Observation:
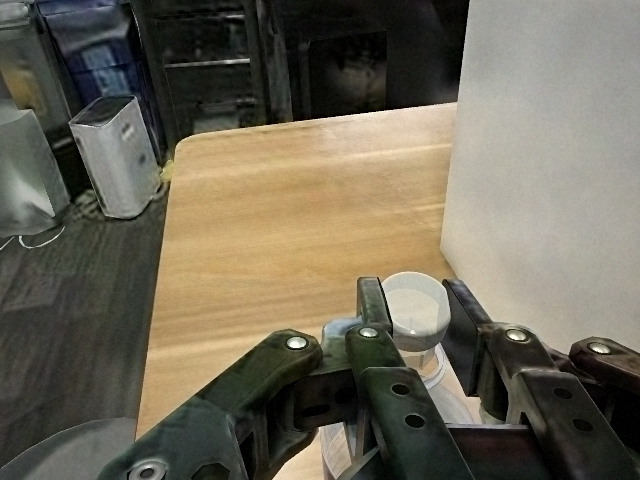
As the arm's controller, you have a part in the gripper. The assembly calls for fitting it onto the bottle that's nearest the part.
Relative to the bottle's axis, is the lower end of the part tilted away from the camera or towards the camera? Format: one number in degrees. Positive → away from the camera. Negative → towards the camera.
11.6
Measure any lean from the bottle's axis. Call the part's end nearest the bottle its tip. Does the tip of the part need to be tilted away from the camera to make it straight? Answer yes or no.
no
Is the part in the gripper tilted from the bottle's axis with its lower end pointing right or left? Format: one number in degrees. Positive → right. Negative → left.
-6.2
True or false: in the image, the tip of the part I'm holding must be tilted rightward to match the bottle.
True
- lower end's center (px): (409, 318)
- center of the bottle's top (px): (406, 335)
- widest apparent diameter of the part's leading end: 76 px
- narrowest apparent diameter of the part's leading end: 61 px
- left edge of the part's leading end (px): (372, 312)
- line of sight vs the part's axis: 33.9°
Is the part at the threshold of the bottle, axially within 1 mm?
no
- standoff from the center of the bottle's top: 0.008 m
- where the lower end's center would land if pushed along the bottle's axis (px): (408, 334)
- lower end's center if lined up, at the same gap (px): (408, 319)
